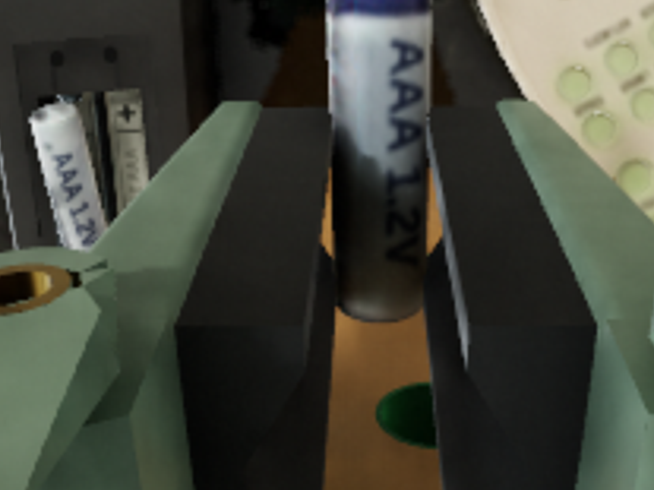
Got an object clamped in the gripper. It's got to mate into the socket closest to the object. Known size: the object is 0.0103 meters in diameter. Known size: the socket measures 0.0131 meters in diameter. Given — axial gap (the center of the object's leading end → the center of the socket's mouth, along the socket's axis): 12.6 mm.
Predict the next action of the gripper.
Move the object 7 mm to the right and 2 mm toward the viewer. Then push it straight in.
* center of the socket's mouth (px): (437, 413)
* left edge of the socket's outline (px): (381, 412)
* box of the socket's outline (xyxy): [381, 384, 494, 445]
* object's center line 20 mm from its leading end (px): (380, 133)
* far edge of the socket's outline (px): (437, 384)
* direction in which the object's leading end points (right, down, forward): [0.01, 0.87, 0.49]
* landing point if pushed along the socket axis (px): (379, 402)
